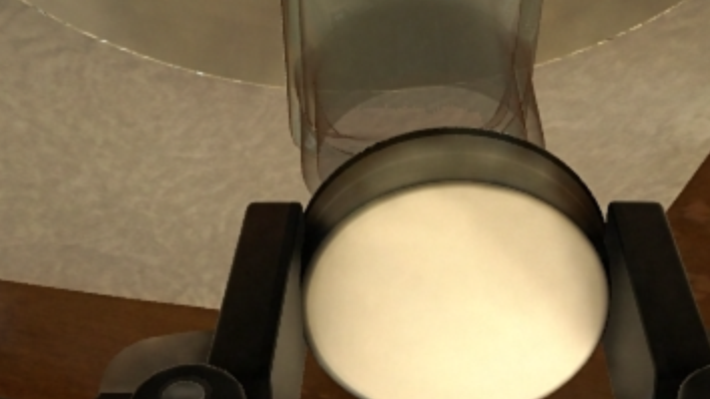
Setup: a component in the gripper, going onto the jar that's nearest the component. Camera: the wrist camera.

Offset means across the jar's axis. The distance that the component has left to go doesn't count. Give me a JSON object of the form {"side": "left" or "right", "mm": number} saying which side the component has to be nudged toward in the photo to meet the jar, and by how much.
{"side": "left", "mm": 2}

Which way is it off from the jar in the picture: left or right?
Right

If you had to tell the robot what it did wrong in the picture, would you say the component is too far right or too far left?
I'd say it's too far right.

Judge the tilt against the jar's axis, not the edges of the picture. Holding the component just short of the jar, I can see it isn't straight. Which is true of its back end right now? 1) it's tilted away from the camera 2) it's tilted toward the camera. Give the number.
2

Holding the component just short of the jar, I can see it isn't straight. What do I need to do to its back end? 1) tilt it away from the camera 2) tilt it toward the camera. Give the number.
1

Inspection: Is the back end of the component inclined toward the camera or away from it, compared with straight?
The back end is inclined 15° toward the camera.

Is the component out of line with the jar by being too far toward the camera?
Yes

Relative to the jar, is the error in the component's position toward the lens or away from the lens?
Toward the lens

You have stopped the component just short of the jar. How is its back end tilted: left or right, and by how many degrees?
Left, 2°
